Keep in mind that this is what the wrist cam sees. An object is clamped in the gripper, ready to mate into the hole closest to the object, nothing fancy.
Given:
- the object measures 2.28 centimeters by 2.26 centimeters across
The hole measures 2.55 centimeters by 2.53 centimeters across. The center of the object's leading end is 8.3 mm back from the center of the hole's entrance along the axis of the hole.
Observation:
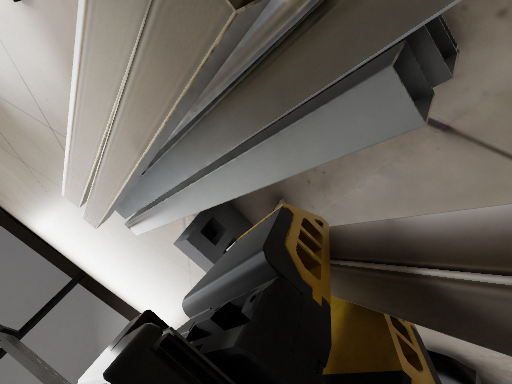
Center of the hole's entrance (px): (235, 251)
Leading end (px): (238, 250)
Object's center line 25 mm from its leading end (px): (243, 251)
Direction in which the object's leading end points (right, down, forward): [-0.26, 0.18, 0.95]
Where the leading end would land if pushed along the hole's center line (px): (235, 251)
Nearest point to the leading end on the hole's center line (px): (239, 250)
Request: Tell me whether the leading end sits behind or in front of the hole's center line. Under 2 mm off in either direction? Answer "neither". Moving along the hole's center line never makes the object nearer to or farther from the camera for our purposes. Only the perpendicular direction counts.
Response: neither
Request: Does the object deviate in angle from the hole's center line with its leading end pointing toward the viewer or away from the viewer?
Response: Away
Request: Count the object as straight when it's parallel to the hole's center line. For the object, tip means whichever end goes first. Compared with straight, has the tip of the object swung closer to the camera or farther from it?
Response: farther
